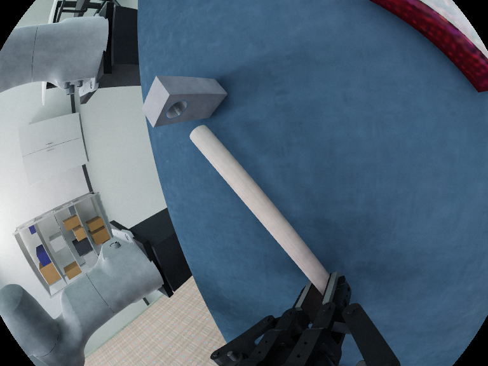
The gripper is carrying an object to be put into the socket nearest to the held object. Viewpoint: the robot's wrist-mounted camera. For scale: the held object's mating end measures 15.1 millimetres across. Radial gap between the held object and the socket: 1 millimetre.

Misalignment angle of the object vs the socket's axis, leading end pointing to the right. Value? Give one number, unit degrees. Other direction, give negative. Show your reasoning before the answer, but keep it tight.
Leading end at [196, 130]
50 mm back along its center line: [240, 184]
If it were straight, that would be at [238, 186]
The difference has a component of 3.6 px to the right
At about 1.47 px/mm, that's 3.6 / 1.47 = 2.4 mm
Its rear end leans asin(2.4 / 50) = 3° that way, so its leading end points to the left
Final answer: -3

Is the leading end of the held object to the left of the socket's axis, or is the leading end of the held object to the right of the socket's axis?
right

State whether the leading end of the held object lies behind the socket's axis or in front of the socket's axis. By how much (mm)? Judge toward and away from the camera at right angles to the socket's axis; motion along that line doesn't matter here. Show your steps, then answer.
Leading end at [196, 130], socket at [176, 109]
Gap along the axis ≈ 20.0 mm
Pushed straight in, it lands at [182, 111]
Its miss has a component of 4.8 px away from the viewer
Scale that way ≈ 0.68 px/mm
Offset = 4.8 / 0.68 = 7.1 mm
Final answer: behind, 7.1 mm

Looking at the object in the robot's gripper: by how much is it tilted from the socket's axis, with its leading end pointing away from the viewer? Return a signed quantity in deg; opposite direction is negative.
-3

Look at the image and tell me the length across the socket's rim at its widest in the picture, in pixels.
24 px

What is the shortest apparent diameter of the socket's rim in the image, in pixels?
12 px

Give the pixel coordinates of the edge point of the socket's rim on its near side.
[173, 104]

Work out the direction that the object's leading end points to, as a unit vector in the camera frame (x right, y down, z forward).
[-0.64, -0.77, -0.02]
